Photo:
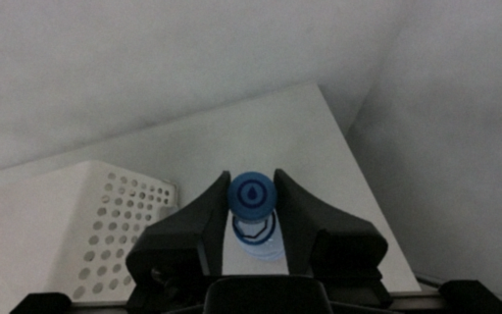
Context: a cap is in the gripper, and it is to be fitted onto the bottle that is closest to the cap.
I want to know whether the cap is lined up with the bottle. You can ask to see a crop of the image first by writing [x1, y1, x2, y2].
[200, 150, 320, 270]
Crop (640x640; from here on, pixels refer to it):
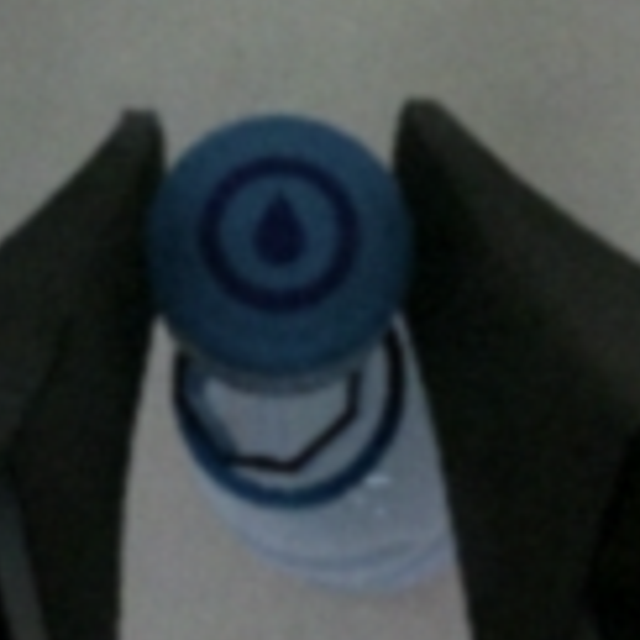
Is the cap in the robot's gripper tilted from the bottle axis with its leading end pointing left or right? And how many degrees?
left, 13 deg
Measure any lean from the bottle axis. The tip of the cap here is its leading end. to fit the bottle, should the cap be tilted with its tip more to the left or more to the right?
right
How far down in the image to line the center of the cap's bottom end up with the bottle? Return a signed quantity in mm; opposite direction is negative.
+11.1
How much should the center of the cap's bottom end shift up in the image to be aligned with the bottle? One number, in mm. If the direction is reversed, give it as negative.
-11.1
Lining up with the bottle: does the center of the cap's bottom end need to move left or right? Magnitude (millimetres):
left, 2.5 mm
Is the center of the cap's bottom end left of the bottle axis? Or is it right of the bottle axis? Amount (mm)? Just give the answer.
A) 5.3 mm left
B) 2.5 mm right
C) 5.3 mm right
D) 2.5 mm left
B
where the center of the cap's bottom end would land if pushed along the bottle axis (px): (285, 272)
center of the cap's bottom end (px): (277, 265)
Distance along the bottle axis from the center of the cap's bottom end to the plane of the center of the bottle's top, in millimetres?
Unclear from nearly end-on: probably 0 to 6 mm. A look from the side would settle it.
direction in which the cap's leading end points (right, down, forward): [-0.01, 0.52, 0.85]
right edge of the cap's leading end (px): (401, 268)
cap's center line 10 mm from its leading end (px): (278, 240)
